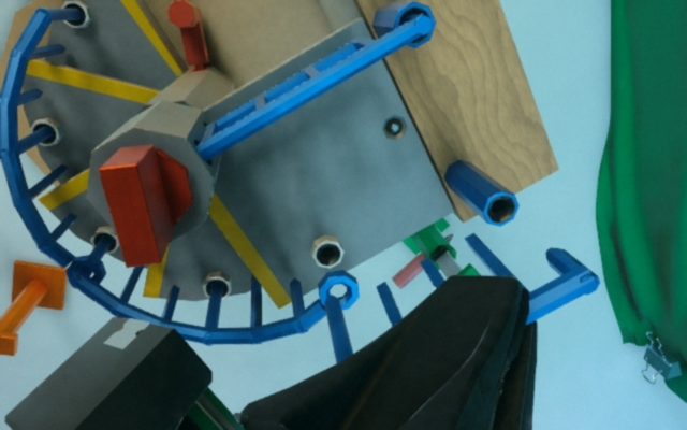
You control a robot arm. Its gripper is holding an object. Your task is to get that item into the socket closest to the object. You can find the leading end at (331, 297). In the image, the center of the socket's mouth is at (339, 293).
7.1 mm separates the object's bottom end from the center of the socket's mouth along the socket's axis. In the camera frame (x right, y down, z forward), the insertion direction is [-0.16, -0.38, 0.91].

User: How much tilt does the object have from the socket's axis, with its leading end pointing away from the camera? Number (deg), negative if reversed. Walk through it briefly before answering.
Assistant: If it were straight, the object would be seen about 33° from end-on
It's seen about 33° from end-on
Its back end leans 33 - 33 = 0°
Answer: 0

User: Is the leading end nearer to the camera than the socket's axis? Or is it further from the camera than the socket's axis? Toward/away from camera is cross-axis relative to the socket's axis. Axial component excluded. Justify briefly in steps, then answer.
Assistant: Leading end at (331, 297), socket at (339, 293)
Gap along the axis ≈ 7.1 mm
Pushed straight in, it lands at (328, 288)
Its miss has a component of 7.9 px nearer to the camera
Scale that way ≈ 2.14 px/mm
Offset = 7.9 / 2.14 = 3.7 mm
Answer: nearer

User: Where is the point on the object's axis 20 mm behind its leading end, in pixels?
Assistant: (338, 328)

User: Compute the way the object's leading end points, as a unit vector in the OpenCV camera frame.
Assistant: [-0.15, -0.38, 0.91]

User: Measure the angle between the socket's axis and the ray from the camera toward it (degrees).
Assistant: 33
